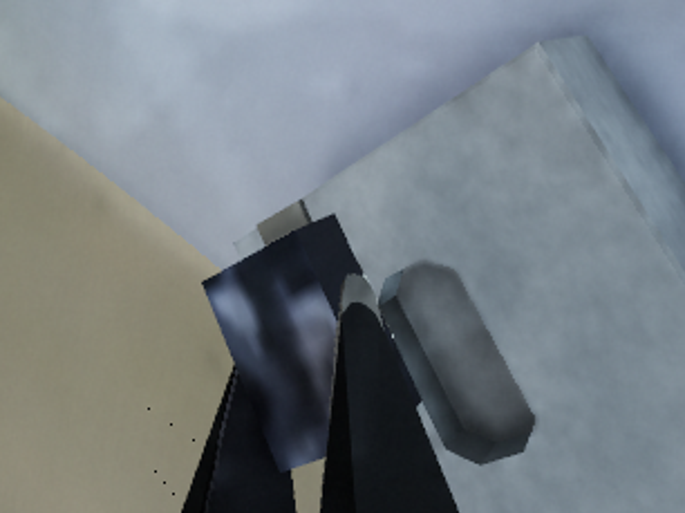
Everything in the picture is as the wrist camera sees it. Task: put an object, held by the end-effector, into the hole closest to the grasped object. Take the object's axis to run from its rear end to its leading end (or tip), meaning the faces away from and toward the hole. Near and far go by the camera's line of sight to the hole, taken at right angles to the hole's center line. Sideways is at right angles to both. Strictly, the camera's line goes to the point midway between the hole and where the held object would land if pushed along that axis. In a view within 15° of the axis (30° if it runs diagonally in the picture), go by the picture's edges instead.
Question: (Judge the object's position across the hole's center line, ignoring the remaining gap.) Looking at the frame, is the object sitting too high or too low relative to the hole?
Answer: Too high
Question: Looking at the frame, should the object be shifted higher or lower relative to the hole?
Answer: Lower
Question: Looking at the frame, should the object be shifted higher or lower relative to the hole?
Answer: Lower
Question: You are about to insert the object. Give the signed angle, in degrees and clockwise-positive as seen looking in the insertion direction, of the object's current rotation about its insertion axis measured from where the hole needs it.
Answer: +2°
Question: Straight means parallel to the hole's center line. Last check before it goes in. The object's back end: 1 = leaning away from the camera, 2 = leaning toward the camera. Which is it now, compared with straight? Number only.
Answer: 2
